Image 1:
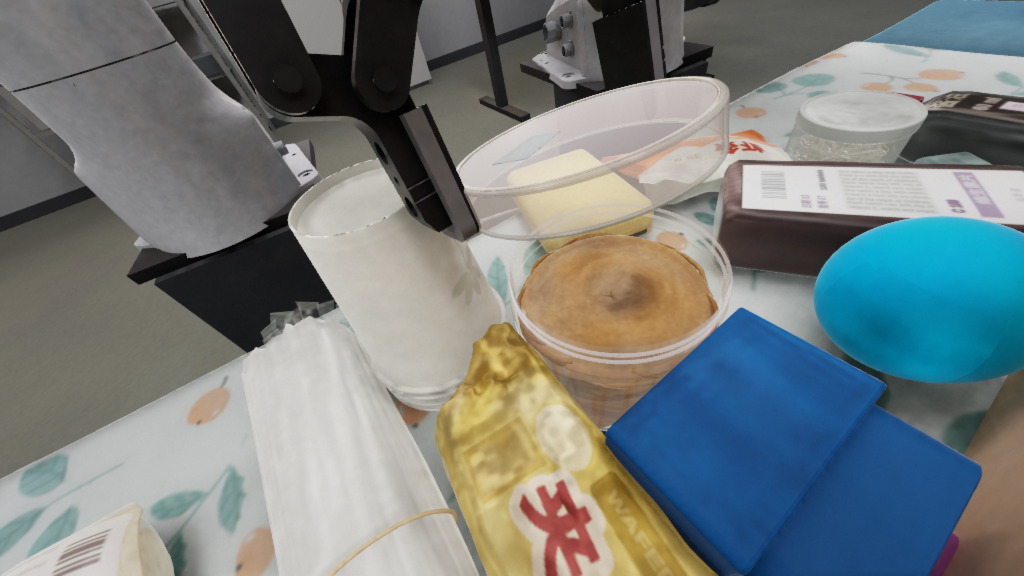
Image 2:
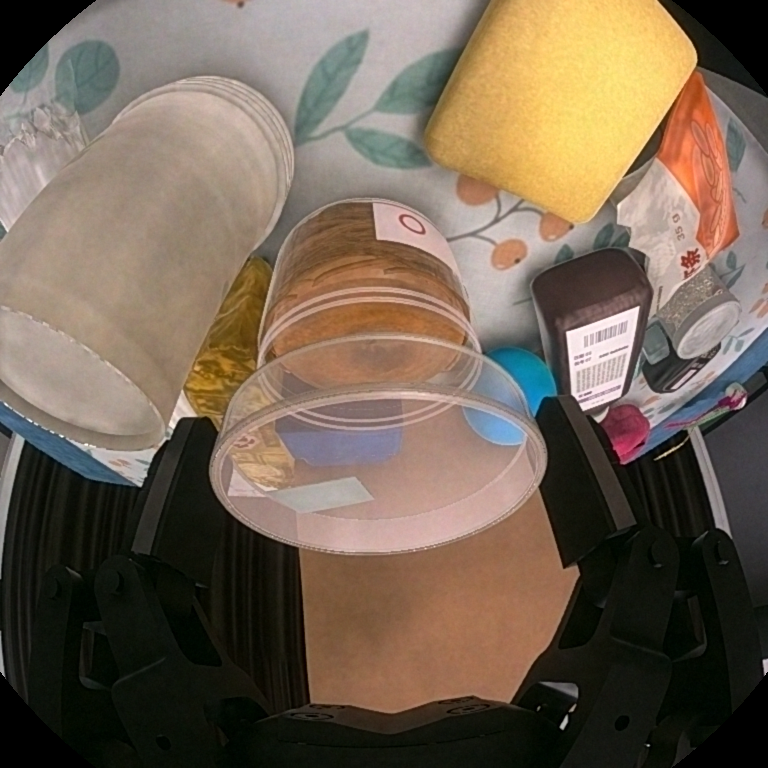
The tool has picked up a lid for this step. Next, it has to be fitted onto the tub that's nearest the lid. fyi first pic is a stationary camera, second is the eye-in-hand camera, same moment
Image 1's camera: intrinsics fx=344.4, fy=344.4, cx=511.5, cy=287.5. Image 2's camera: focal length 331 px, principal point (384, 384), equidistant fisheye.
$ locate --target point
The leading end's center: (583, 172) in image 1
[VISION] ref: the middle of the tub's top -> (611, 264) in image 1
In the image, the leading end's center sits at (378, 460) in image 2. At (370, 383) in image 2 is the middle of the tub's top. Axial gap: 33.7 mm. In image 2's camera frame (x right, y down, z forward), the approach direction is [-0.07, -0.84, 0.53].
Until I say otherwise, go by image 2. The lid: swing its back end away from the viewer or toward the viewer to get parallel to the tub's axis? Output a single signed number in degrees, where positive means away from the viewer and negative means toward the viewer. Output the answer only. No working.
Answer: 14

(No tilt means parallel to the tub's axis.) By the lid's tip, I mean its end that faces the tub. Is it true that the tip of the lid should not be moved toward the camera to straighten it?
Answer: No

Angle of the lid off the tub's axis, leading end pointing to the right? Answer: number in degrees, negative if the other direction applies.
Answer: 1

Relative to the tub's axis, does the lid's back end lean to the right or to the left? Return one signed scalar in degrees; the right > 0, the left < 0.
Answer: -1

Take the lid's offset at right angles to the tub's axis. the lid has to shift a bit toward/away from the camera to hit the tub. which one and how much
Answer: away, 14 mm

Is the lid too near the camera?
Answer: Yes
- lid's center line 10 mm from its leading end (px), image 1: (576, 142)
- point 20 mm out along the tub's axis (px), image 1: (612, 221)
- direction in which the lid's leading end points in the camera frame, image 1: [0.33, 0.77, 0.55]
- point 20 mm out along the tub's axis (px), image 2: (374, 434)
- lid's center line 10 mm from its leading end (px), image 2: (379, 492)
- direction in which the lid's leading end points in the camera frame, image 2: [-0.06, -0.69, 0.72]
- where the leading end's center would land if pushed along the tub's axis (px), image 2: (371, 359)
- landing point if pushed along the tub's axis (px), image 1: (586, 247)
